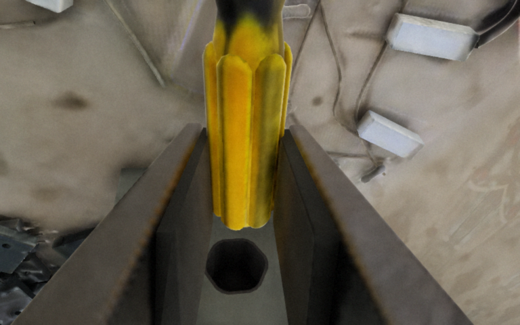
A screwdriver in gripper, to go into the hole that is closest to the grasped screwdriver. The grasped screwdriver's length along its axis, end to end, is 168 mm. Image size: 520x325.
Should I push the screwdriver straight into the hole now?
No. Swing the screwdriver's rear end 3° right, pivoting on its leading end. Then push it straight in.
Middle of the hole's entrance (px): (236, 264)
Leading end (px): (243, 211)
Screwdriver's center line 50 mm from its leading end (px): (248, 40)
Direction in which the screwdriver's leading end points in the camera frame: [-0.05, 0.78, 0.62]
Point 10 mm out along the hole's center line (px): (238, 247)
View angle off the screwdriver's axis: 43°
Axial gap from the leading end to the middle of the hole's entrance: 27 mm
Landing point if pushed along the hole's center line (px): (237, 263)
